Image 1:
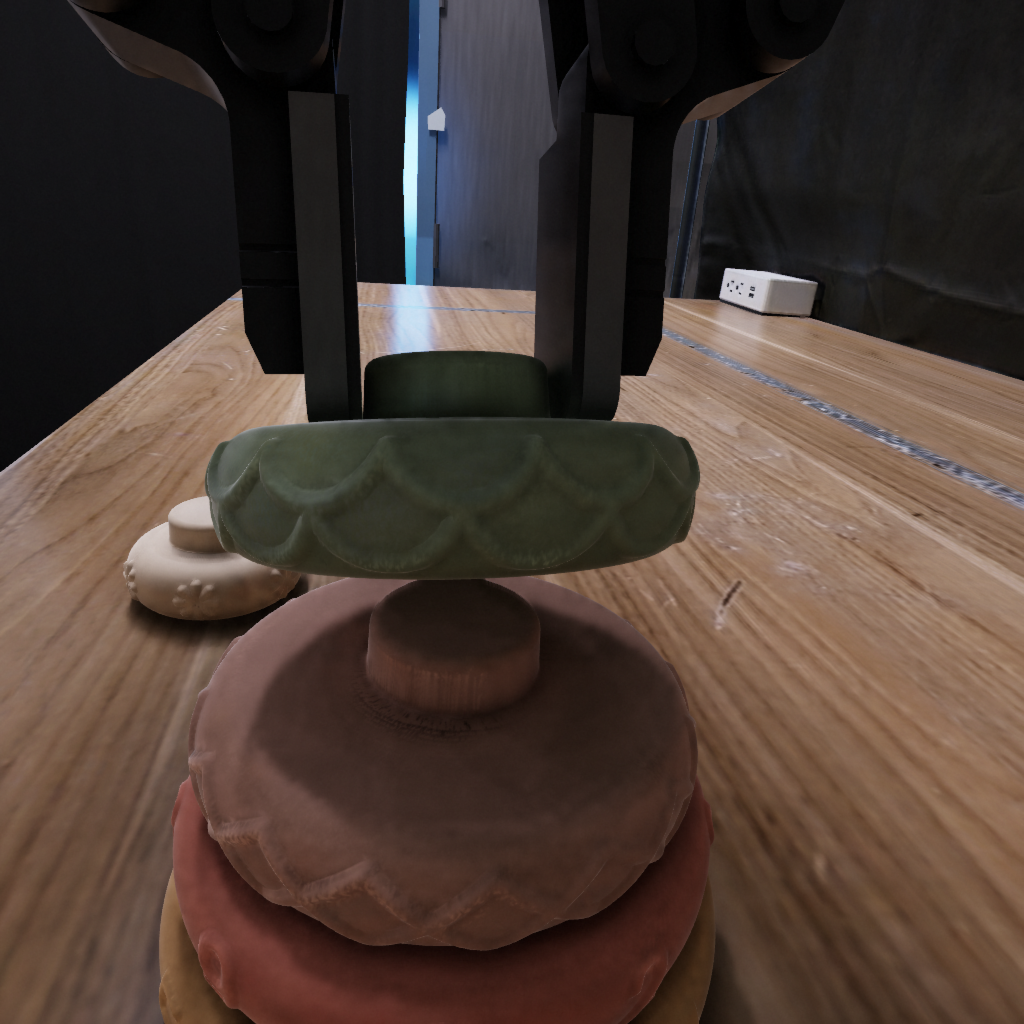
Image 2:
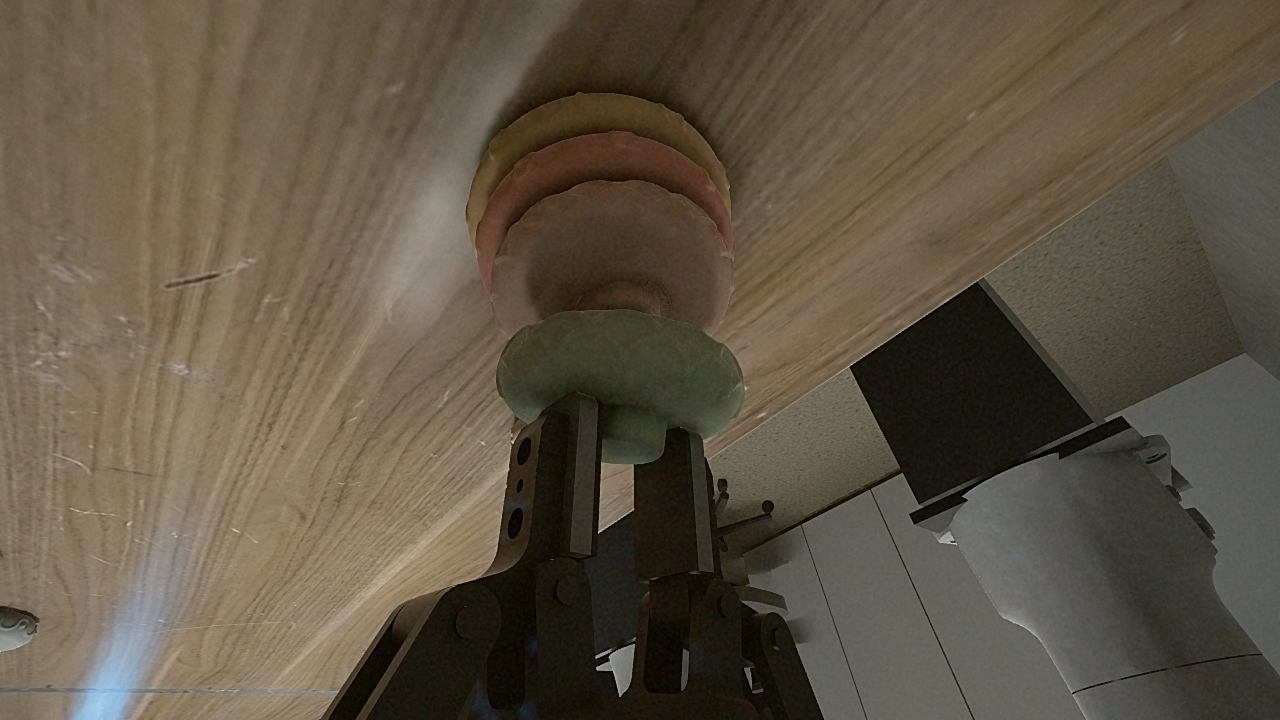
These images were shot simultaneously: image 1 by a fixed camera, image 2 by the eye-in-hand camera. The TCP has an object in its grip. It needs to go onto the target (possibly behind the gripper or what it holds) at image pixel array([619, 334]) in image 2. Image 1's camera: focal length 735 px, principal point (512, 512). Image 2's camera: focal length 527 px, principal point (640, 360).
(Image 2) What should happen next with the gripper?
Swing the object's rear end 12° right and 15° toward the camera, pivoting on its leading end. Then slide it straight on.
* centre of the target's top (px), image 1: (456, 611)
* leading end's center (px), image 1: (459, 546)
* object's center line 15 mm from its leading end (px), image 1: (457, 442)
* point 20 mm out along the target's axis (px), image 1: (461, 488)
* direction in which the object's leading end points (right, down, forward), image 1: [0.01, 1.00, 0.09]
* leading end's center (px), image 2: (623, 362)
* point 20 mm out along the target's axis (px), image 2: (626, 387)
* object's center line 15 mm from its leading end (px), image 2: (618, 412)
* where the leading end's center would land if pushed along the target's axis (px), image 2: (619, 334)
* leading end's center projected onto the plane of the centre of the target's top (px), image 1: (456, 612)
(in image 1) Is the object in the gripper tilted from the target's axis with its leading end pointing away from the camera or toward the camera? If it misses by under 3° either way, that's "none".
toward
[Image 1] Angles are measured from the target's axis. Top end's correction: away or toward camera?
toward
